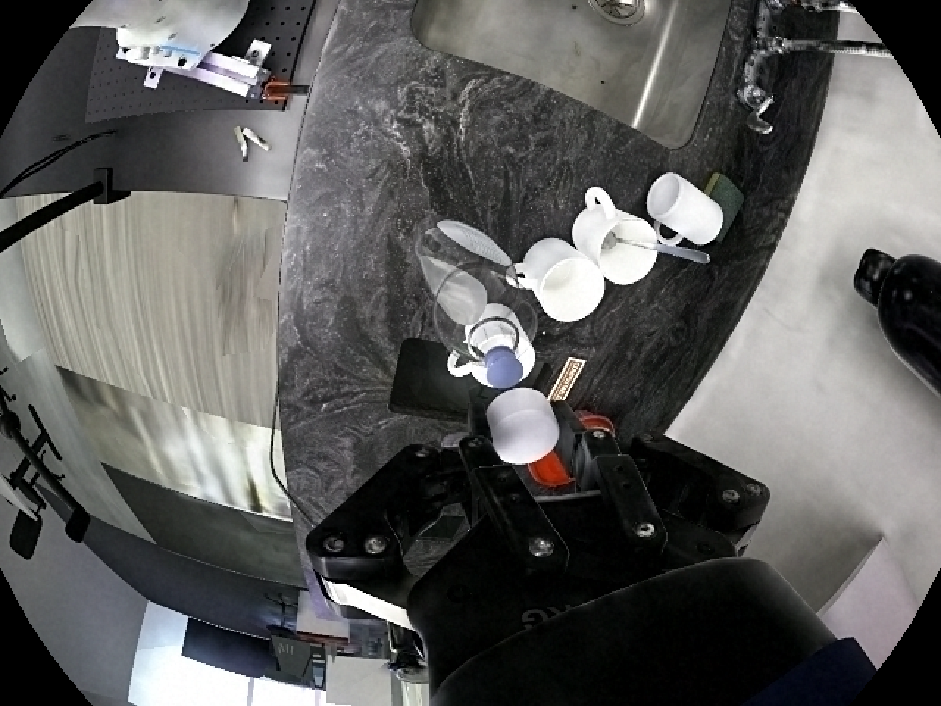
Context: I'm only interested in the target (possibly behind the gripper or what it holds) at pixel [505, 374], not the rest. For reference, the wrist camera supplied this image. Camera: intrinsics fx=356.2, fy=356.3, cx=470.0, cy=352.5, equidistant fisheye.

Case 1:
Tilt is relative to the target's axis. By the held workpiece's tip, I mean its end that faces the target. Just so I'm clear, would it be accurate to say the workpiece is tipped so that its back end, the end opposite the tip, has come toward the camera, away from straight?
Yes
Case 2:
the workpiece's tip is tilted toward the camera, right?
no
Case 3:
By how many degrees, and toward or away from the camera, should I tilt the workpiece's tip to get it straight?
7 degrees, toward the camera.
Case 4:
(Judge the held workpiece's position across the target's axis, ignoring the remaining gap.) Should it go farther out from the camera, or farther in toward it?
Farther in toward the camera, 4.0 mm.
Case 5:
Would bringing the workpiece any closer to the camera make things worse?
No
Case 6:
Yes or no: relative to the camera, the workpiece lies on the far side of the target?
Yes
